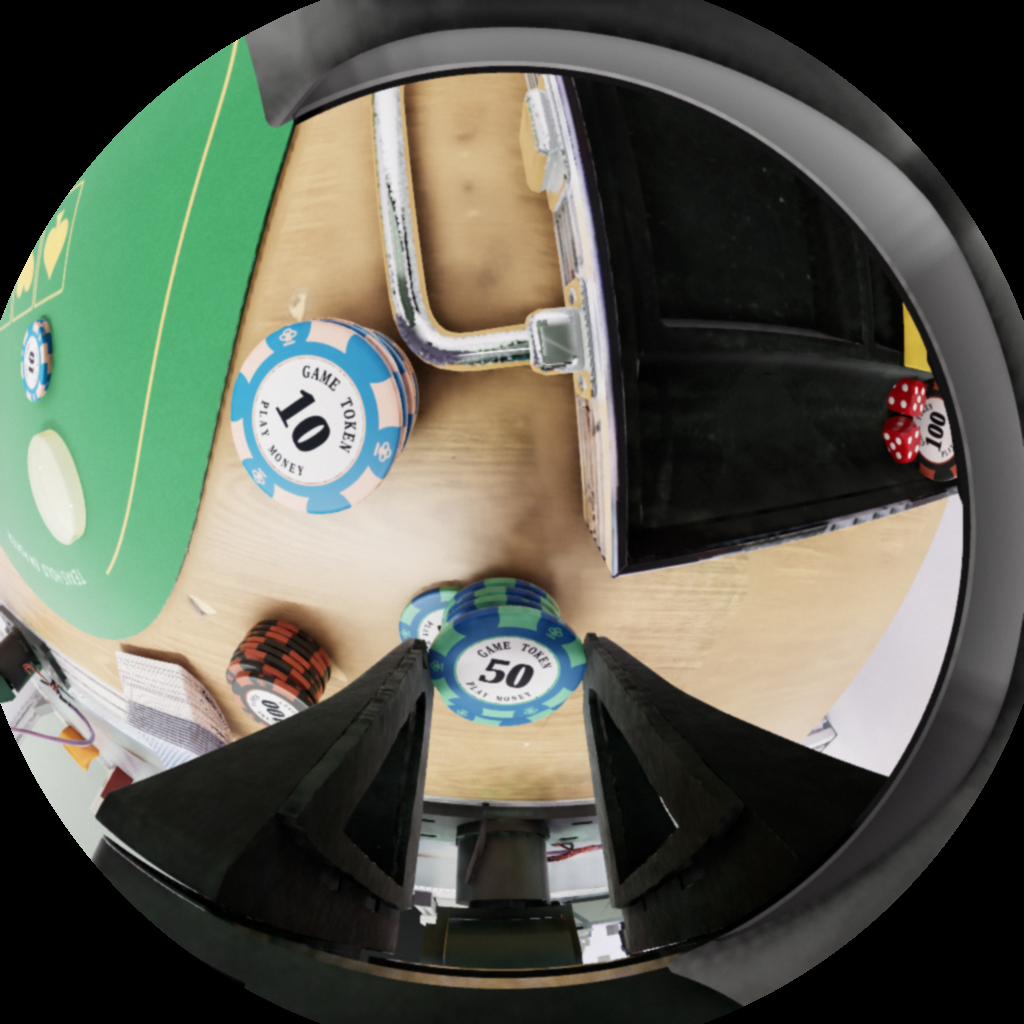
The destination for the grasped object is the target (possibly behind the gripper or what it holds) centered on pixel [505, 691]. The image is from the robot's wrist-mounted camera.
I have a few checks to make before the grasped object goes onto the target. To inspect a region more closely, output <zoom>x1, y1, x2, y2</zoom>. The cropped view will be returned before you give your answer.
<zoom>330, 460, 720, 850</zoom>
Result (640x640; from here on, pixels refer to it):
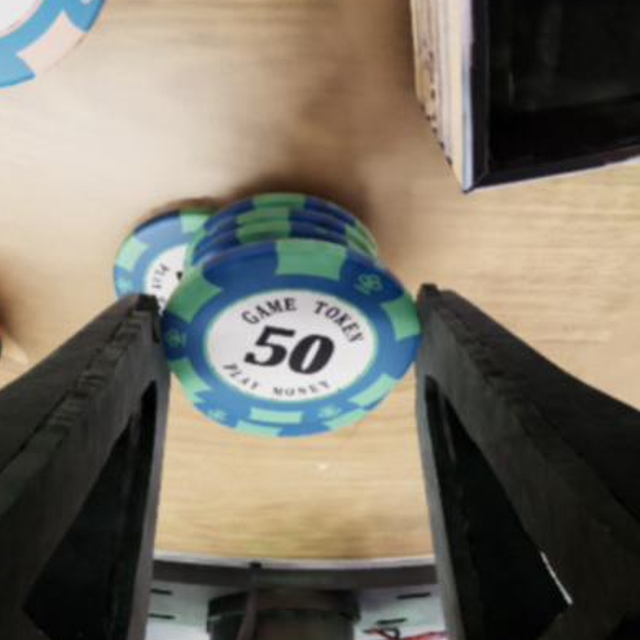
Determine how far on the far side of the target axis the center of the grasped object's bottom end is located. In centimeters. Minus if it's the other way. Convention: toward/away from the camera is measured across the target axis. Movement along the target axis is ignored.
-1.65
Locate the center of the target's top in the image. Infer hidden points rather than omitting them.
(287, 379)
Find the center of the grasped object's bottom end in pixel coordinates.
(290, 335)
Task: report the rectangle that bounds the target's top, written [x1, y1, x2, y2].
[175, 301, 399, 438]
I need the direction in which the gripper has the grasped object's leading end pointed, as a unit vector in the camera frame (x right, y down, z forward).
[-0.03, -0.40, 0.92]
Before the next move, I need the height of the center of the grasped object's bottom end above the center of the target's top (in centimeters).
0.43 cm
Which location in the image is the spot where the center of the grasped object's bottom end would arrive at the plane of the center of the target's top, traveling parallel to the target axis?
(289, 316)
